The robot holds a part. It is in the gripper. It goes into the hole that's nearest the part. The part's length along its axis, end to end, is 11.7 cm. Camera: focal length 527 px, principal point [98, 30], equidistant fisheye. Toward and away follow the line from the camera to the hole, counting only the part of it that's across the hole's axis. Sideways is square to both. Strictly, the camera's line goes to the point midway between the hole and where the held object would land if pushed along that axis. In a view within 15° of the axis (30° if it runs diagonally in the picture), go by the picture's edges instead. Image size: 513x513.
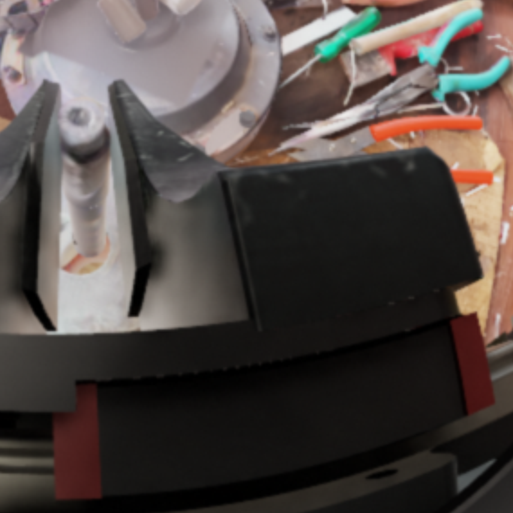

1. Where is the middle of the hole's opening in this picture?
[80, 246]
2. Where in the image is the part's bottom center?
[89, 243]
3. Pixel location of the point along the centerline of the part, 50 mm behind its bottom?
[87, 206]
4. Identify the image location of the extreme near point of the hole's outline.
[91, 273]
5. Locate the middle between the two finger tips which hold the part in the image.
[81, 77]
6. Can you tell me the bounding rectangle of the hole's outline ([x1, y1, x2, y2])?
[50, 218, 110, 274]
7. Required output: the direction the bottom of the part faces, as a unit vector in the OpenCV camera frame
[0.00, 0.63, 0.78]
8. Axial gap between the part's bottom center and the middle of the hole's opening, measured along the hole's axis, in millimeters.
Can't tell exactly from this far: probably 0 to 23 mm. A closer look would help.
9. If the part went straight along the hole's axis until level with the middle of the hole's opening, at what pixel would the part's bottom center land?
[90, 245]
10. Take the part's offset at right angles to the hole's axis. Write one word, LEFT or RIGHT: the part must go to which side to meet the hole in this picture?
LEFT
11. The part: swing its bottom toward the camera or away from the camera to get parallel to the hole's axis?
toward
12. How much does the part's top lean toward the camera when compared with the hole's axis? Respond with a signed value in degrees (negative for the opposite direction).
2
